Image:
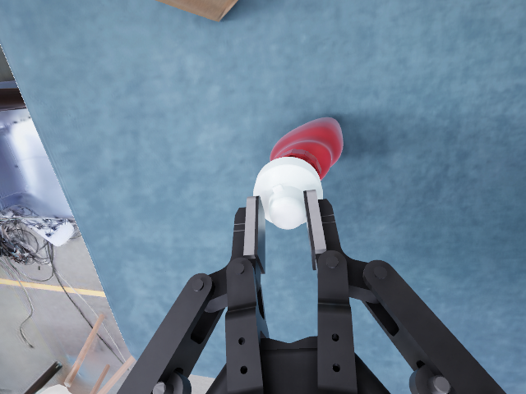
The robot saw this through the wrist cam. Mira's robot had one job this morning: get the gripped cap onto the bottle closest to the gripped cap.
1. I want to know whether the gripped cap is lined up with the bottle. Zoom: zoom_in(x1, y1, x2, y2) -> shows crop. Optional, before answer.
zoom_in(250, 130, 350, 230)
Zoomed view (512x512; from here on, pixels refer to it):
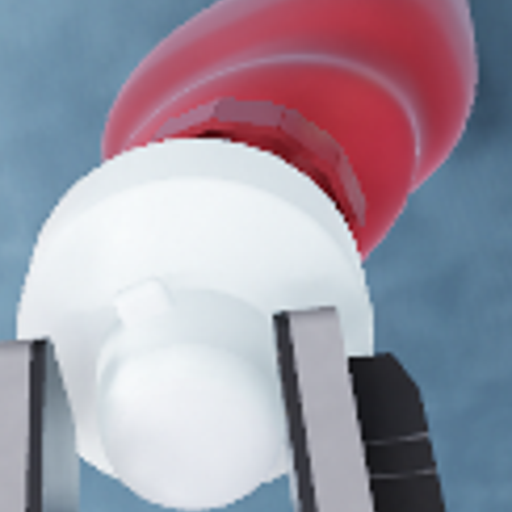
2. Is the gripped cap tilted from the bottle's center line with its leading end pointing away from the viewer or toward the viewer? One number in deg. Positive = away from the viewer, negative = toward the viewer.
-1
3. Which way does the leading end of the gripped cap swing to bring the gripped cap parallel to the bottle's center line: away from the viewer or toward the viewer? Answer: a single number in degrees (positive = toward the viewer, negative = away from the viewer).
-1
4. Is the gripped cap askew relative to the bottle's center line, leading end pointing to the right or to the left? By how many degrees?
Left, 9°
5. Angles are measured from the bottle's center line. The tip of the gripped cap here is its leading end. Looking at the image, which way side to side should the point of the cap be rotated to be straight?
Right
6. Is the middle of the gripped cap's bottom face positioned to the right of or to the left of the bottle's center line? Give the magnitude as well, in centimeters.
Left, 0.19 cm
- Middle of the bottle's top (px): (229, 247)
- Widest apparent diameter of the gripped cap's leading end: 332 px
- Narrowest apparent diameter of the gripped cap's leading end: 298 px
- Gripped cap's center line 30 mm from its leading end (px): (191, 413)
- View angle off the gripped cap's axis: 25°
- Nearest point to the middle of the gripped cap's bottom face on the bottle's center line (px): (209, 298)
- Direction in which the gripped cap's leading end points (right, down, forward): [0.09, -0.46, 0.88]
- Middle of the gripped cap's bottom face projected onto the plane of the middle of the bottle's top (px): (215, 244)
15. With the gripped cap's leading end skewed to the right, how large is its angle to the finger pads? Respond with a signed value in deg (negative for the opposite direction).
1
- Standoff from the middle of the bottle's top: 1.98 cm
